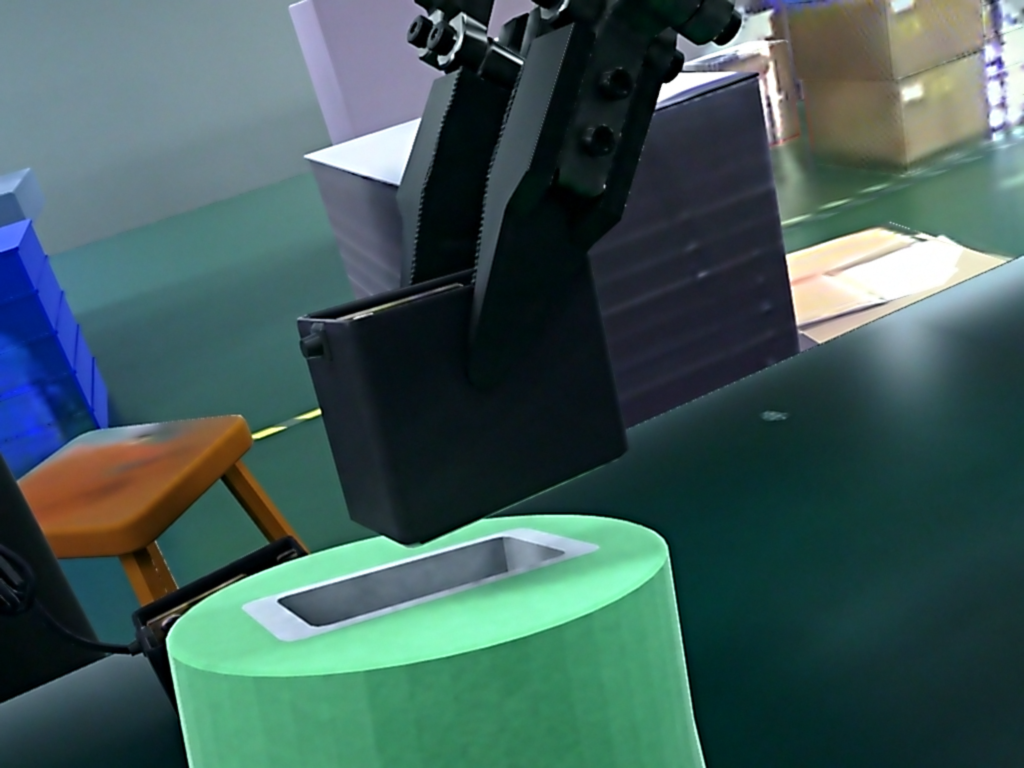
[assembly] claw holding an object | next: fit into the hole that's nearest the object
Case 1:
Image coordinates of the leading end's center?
(492, 489)

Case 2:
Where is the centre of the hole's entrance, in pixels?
(421, 576)

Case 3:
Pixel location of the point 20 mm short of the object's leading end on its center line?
(468, 388)

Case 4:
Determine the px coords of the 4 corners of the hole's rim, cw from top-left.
(273, 599), (504, 535), (571, 552), (315, 629)

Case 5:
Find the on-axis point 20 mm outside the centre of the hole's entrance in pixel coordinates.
(404, 475)

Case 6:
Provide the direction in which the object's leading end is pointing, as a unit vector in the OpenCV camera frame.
[0.22, 0.95, 0.22]

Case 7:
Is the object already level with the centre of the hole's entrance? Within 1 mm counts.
No

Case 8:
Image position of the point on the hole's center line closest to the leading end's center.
(408, 498)

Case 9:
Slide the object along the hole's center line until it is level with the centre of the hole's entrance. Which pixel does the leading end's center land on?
(505, 568)

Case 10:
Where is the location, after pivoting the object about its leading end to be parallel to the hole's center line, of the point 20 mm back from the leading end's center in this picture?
(475, 385)

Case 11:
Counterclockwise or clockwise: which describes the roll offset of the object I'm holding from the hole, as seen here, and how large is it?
Counterclockwise, 3°.

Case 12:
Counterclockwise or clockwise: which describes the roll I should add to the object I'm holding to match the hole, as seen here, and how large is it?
Clockwise, 3°.

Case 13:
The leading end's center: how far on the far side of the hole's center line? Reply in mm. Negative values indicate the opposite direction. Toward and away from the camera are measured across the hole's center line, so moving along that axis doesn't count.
-5.9

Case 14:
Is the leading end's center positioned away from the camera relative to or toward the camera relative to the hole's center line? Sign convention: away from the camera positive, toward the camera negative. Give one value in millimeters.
-5.9

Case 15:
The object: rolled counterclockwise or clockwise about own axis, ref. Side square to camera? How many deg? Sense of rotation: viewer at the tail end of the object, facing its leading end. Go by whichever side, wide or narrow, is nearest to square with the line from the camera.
27 deg counterclockwise

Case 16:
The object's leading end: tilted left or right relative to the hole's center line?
Right

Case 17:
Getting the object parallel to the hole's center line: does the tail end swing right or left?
Right

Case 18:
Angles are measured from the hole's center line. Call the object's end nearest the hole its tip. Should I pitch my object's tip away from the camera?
No.

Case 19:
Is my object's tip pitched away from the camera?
Yes.

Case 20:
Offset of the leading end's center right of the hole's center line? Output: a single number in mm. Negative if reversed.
16.1

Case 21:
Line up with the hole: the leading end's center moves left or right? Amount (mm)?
16.1 mm left
